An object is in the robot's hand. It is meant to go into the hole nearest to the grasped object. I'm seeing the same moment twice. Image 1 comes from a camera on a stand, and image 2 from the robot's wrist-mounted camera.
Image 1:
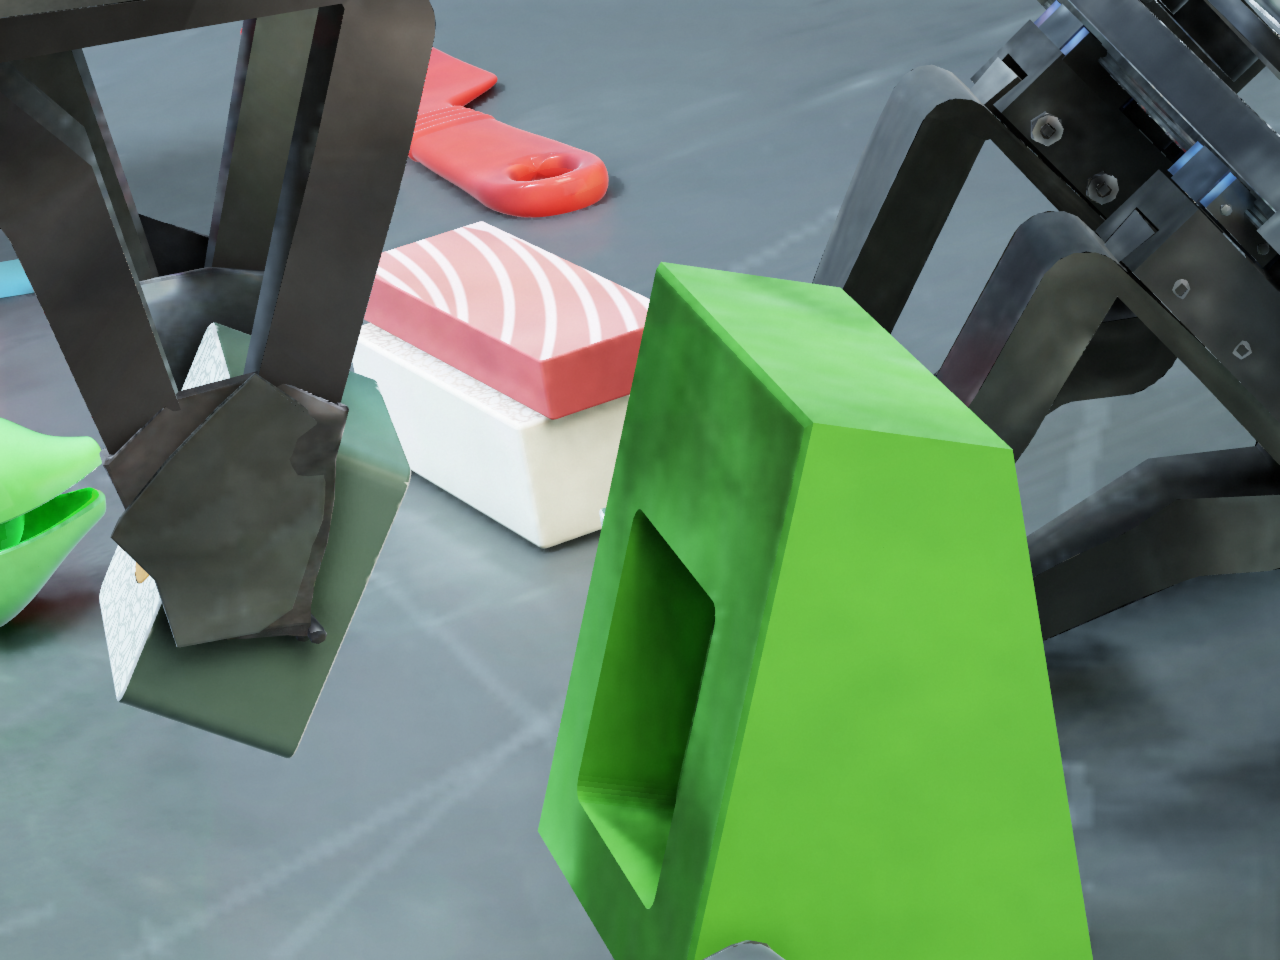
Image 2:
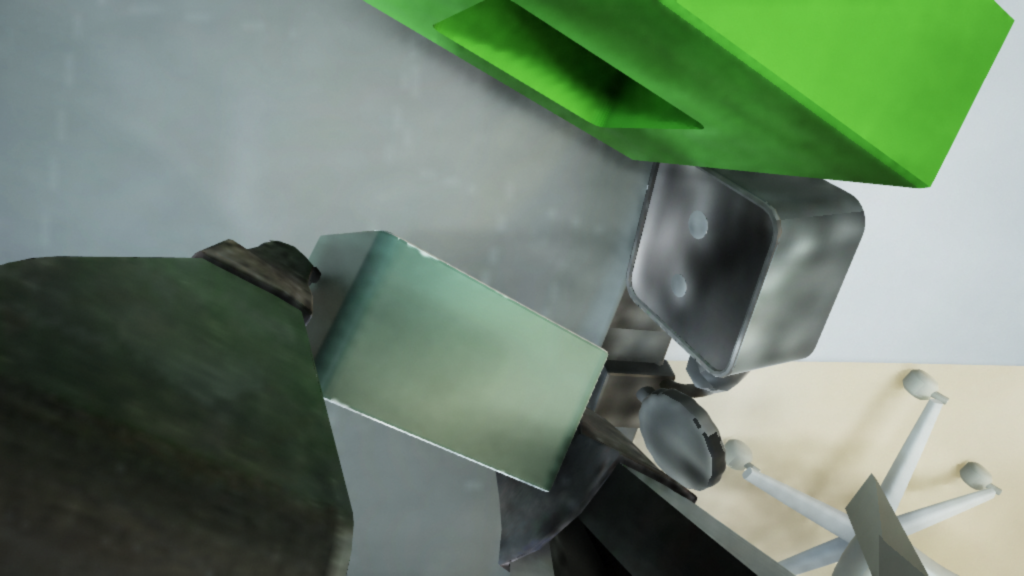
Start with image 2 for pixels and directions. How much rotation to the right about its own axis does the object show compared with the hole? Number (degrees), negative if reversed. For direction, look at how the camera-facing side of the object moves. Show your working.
Across its leading end, its midline runs from (346, 230) to (550, 339)
Matched to the hole, that would run from (345, 230) to (552, 340)
So it's rolled about 2° to the right
=> +2
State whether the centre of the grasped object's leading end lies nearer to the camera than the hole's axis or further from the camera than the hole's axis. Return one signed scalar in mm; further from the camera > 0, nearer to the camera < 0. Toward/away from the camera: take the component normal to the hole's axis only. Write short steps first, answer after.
Image 2: leading end at (456, 289), hole at (558, 74)
Image 1: leading end at (336, 566), hole at (643, 704)
Let g be the gap along the axis, d the offset away from image 2's camera, and s the offset to the right in image 2
s ≈ 0.0 mm
In image 2 it looks 34.7 mm out along the axis: 0.97 g + 0.24 d = 34.7
In image 1 it looks -11.8 mm across the axis (down is positive): 1.0 d - 0.03 s = -11.8
Solving: g = 38.7 mm, d = -11.8 mm
=> -11.8
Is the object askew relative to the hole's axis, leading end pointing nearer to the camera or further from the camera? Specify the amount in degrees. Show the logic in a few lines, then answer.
If it were straight, the object would be seen about 94° from end-on
It's seen about 82° from end-on
Its back end leans 94 - 82 = 12° nearer to the camera, so its leading end points further from the camera
=> Further, 12°
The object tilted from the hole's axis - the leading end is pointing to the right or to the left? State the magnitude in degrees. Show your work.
Leading end at (456, 289)
20 mm back along its center line: (398, 411)
If it were straight, that would be at (399, 407)
The difference has a component of 0.4 px to the right
At about 6.69 px/mm, that's 0.4 / 6.69 = 0.1 mm
Its back end leans asin(0.1 / 20) = 0° that way
=> 0°
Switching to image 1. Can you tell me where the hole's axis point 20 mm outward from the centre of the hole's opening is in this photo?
(480, 686)
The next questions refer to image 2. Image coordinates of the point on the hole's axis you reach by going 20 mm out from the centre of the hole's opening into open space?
(506, 183)
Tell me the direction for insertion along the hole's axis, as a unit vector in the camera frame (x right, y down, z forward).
[0.43, -0.90, -0.04]
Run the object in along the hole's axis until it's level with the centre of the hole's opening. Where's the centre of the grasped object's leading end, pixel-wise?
(567, 56)
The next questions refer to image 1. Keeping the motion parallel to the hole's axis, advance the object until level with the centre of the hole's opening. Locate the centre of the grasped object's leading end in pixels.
(654, 605)
